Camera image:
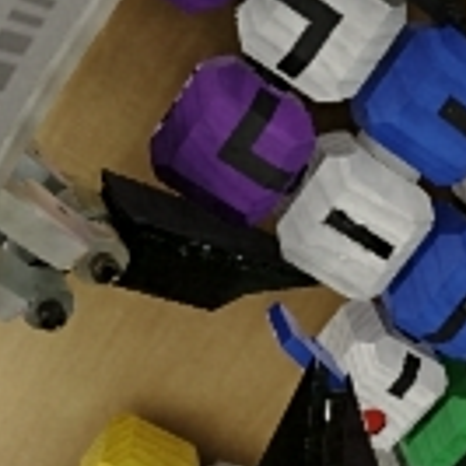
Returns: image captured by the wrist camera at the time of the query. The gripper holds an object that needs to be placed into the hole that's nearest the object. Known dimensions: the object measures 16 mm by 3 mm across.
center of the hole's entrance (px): [360, 235]
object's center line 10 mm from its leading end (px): [305, 345]
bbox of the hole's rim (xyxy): [323, 207, 396, 262]
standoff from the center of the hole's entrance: 10 mm
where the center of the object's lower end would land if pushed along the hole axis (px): [291, 305]

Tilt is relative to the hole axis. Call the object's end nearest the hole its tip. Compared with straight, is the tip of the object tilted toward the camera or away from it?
The tip is tilted 8° away from the camera.

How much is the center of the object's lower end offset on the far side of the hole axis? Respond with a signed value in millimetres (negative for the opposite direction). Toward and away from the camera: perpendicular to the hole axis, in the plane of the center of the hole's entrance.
10

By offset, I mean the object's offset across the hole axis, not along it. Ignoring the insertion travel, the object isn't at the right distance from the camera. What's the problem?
It's too far from the camera.

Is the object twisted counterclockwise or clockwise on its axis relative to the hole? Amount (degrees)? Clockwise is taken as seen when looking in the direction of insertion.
clockwise, 13 degrees

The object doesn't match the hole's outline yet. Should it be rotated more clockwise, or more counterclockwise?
It should be rotated more counterclockwise.
